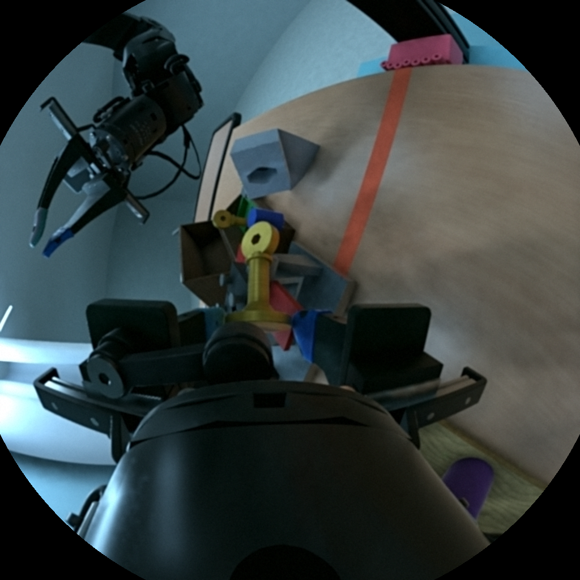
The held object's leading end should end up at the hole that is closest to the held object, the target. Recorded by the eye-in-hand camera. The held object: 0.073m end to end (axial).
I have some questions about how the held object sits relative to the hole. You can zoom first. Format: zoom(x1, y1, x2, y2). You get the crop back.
zoom(160, 110, 390, 340)
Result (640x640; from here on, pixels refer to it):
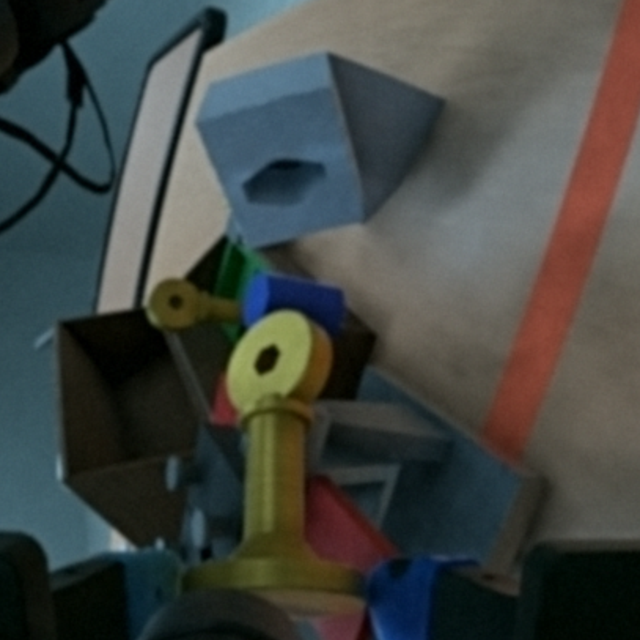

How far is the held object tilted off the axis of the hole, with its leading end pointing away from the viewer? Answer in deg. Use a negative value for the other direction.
-13

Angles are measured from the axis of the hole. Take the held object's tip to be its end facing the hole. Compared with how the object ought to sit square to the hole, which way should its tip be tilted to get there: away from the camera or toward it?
Away from the camera

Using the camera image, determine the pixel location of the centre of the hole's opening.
(284, 182)

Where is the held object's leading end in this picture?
(279, 321)

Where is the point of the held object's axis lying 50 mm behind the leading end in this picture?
(274, 505)

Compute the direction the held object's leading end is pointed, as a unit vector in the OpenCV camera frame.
[-0.04, -0.94, 0.33]

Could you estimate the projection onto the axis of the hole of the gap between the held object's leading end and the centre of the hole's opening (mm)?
76.1 mm

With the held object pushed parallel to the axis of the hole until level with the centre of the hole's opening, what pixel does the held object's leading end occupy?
(283, 182)

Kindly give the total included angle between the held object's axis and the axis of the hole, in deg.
13°
